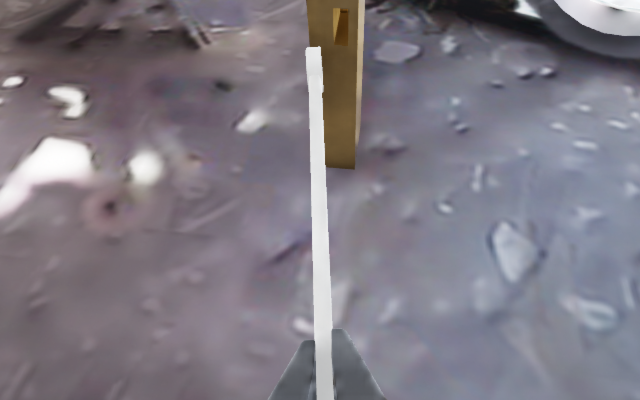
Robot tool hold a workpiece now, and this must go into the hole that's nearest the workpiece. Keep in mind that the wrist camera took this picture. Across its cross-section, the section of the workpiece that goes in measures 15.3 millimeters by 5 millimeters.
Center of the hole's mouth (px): [340, 27]
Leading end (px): [314, 56]
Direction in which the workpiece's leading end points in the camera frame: [-0.03, -0.83, 0.56]
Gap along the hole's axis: 16 mm
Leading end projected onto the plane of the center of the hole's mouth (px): [320, 27]
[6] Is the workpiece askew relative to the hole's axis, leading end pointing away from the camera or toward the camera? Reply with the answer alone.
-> Away
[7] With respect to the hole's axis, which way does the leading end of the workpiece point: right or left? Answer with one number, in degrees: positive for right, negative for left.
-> -10
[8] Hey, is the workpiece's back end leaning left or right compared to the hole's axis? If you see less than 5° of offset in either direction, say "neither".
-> Right
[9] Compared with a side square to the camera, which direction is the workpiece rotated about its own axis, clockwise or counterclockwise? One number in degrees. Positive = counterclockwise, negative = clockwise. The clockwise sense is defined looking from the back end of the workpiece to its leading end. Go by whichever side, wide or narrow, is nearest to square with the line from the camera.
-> 2
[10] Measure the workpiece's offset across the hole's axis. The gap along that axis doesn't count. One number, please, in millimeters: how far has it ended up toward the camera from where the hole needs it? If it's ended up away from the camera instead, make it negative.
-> -2 mm
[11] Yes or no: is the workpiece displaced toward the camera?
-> No
